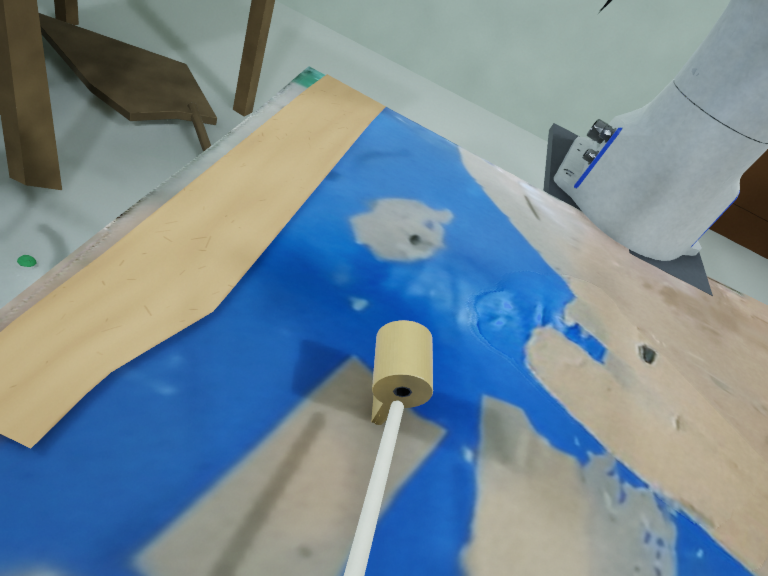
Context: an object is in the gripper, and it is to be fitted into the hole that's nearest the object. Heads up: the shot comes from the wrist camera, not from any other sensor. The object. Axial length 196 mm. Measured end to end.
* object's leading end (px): (397, 404)
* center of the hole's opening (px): (402, 391)
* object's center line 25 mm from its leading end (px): (388, 442)
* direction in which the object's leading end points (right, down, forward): [0.20, -0.52, 0.83]
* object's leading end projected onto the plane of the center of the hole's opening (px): (398, 391)
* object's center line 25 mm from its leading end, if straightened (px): (396, 450)

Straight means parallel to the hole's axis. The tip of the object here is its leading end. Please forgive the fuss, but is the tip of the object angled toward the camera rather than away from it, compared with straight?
No

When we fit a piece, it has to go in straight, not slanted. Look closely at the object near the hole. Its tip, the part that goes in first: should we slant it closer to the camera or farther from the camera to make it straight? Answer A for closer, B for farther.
A

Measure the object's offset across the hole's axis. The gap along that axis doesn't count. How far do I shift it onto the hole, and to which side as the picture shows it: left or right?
2.1 mm to the right

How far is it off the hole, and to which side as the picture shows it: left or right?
2.1 mm to the left
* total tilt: 15.6°
